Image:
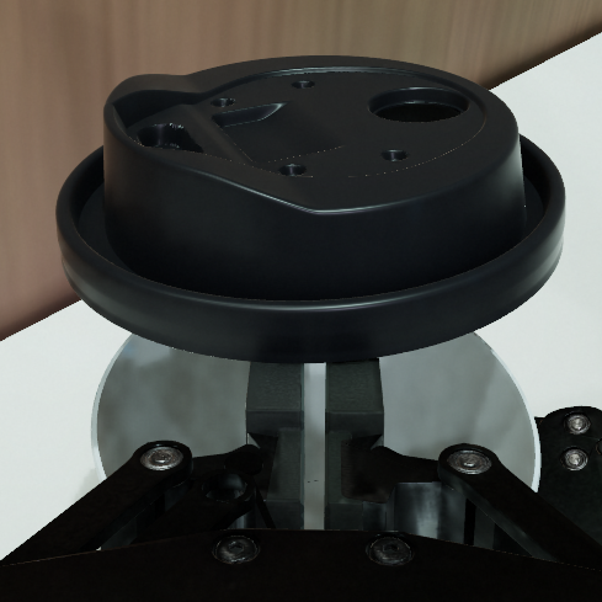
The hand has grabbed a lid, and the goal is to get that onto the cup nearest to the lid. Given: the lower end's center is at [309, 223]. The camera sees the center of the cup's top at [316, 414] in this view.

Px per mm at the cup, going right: 5.1
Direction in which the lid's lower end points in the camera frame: [0.04, 0.90, 0.44]

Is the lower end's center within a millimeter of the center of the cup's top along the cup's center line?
No
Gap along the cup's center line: 39.4 mm
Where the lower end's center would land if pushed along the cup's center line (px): [293, 375]

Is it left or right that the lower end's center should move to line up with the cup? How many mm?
Right, 5.5 mm

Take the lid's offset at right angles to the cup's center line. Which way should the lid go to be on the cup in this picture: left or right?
right

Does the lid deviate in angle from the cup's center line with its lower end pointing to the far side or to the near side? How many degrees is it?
Near side, 10.2 degrees

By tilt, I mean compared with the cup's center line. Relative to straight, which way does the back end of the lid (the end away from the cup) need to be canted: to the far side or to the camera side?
Camera side

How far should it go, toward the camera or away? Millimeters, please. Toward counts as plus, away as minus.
+9.7 mm

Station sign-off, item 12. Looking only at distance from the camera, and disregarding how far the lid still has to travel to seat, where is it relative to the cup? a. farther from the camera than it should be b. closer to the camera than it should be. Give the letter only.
a

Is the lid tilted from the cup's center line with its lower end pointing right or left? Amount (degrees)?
Right, 7.4 degrees

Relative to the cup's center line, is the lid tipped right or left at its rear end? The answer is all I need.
Left
